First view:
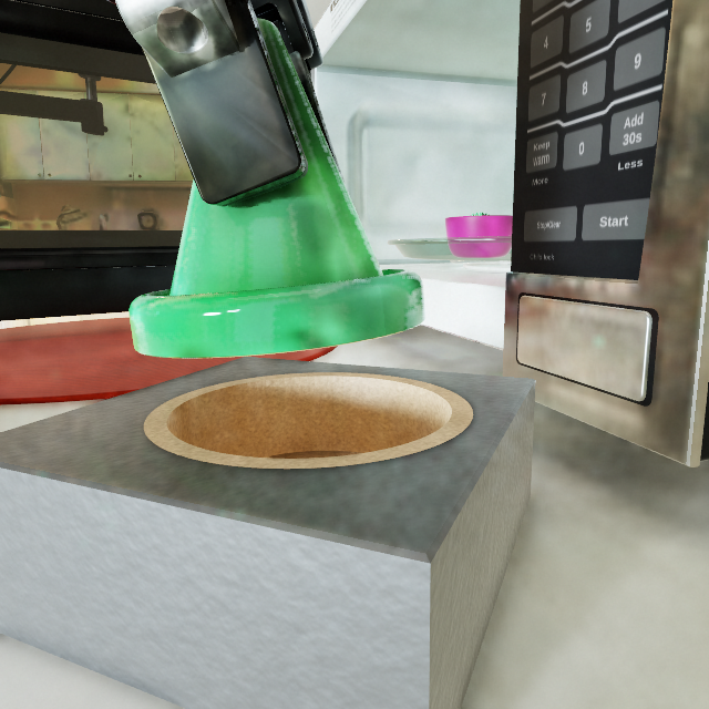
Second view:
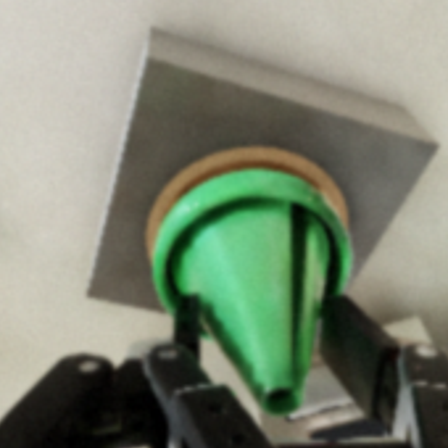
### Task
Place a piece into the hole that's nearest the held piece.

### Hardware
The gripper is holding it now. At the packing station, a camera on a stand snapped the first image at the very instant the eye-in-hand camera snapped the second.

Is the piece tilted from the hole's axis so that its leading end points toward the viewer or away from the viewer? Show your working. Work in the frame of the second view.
If it were straight, the piece would be seen about 37° from end-on
It's seen about 34° from end-on
Its rear end leans 37 - 34 = 3° toward the viewer, so its leading end points away from the viewer
Answer: away
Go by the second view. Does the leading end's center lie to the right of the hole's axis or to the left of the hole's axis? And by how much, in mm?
left, 0.4 mm
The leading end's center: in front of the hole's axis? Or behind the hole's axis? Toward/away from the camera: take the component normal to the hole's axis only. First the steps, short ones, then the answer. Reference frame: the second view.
The second view: leading end at [249, 258], hole at [246, 239]
The first view: leading end at [284, 329], hole at [311, 407]
Let g be the gap along the axis, d the offset away from the second view's camera, and s the offset to the right in the second view
s ≈ -0.4 mm
In the second view it looks 6.8 mm out along the axis: 0.58 g + 0.81 d = 6.8
In the first view it looks 19.4 mm out along the axis: 0.96 g + 0.28 s = 19.4
Solving: g = 20.3 mm, d = -6.2 mm
Answer: in front
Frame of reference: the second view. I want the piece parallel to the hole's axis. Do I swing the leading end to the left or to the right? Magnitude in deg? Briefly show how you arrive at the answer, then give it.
Leading end at [249, 258]
50 mm back along its center line: [269, 351]
If it were straight, that would be at [268, 360]
The difference has a component of 2.8 px to the right
At about 3.47 px/mm, that's 2.8 / 3.47 = 0.8 mm
Its rear end leans asin(0.8 / 50) = 1° that way, so its leading end points to the left
Answer: right, 1 degree
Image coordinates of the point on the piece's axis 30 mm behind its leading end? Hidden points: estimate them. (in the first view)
[270, 205]
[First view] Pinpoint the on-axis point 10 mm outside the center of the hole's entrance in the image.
[310, 369]
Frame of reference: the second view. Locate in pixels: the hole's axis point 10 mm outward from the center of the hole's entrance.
[249, 254]
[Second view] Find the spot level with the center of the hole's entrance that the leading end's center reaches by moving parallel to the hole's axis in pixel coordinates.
[243, 227]
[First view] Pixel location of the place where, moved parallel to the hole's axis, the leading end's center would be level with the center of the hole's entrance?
[287, 408]
